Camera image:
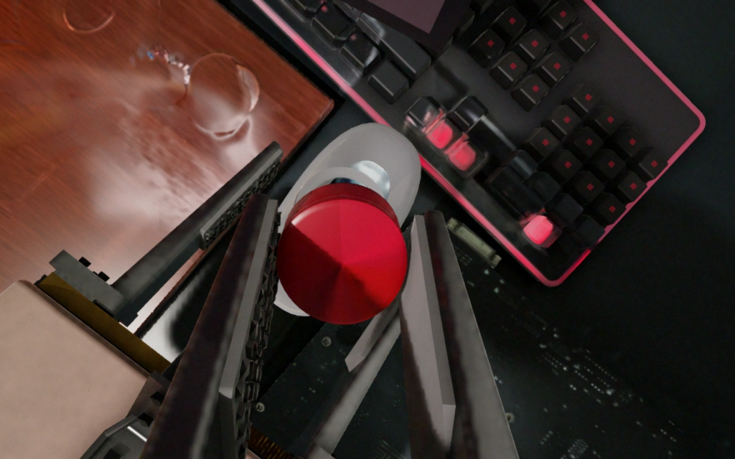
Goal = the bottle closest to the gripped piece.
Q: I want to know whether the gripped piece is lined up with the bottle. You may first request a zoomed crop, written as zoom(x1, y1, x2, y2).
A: zoom(230, 150, 450, 370)
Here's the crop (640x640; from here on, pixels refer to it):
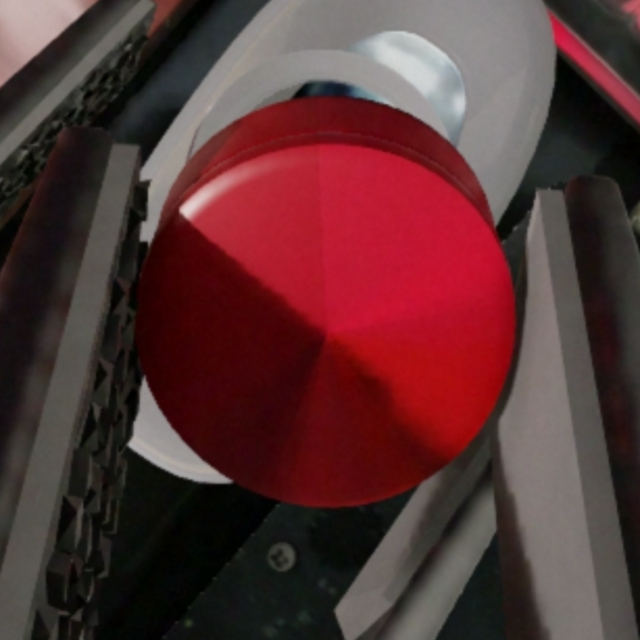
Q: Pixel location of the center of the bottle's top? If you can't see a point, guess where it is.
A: [323, 183]
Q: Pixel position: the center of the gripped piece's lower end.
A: [328, 265]
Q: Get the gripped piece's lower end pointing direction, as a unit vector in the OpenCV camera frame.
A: [-0.05, -0.27, 0.96]
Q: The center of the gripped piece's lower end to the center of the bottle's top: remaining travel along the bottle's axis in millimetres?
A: Unclear from nearly end-on: probably 0 to 10 mm. A look from the side would help.
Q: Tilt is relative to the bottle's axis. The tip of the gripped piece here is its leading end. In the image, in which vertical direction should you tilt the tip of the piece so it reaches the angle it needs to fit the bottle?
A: Down
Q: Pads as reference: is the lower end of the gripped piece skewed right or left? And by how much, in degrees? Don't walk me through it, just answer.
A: 1° right
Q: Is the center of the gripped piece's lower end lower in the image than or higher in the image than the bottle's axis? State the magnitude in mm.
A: 7 mm lower
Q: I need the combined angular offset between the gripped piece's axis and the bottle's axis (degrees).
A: 16
